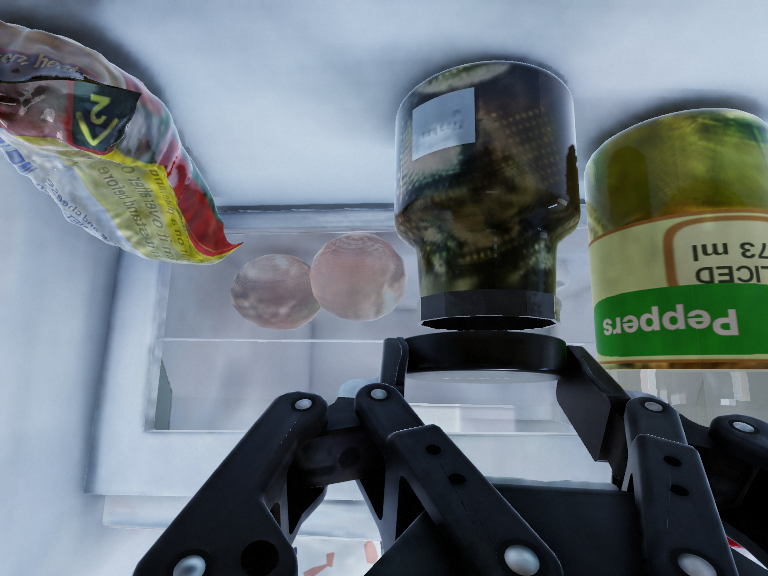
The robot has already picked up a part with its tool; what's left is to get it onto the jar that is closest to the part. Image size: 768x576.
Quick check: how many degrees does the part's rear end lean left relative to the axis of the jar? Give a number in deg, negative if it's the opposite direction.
0
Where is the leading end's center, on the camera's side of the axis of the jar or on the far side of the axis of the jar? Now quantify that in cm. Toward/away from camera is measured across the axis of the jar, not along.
Unclear from this view: somewhere between 1.30 cm to the camera's side and 0.10 cm to the far side. A closer look or another angle would help.
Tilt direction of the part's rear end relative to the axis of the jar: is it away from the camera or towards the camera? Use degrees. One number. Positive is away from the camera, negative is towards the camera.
-4
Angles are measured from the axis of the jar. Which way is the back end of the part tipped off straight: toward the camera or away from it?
The back end is tipped toward the camera.
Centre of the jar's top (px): (486, 324)
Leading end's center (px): (478, 344)
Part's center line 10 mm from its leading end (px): (479, 372)
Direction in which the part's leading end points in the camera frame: [0.03, -0.96, 0.27]
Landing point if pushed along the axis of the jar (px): (478, 322)
